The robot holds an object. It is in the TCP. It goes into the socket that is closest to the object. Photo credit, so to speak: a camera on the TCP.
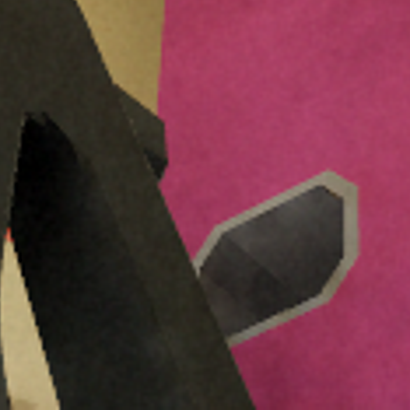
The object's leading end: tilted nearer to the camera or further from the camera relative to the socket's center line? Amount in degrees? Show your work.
If it were straight, the object would be seen about 58° from end-on
It's seen about 46° from end-on
Its back end leans 58 - 46 = 12° nearer to the camera, so its leading end points further from the camera
Final answer: further, 12°
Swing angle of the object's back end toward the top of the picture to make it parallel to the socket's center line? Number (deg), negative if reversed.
+3
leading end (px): (121, 177)
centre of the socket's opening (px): (269, 262)
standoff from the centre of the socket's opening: 13.3 mm
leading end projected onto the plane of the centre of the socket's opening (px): (251, 288)
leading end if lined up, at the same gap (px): (140, 151)
